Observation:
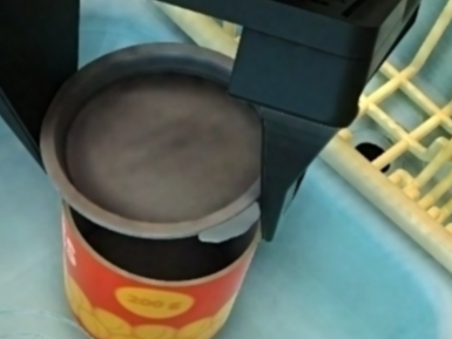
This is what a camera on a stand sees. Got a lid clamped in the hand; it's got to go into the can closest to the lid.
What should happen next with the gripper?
Swing the lid's top 12° to the right and 3° further from the camera, pivoting on its leading end. Shift the lid 2.5 mm to the right and 1.9 mm further from the camera. Then guide it straight in.
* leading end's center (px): [168, 150]
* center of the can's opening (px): [167, 199]
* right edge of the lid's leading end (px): [270, 161]
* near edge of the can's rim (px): [152, 279]
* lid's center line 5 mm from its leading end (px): [166, 139]
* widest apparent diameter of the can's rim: 193 px
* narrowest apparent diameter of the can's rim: 153 px
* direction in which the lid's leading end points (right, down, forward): [-0.10, 0.44, 0.89]
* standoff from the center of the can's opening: 25.8 mm
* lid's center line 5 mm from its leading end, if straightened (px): [170, 139]
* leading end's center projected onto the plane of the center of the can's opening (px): [158, 202]
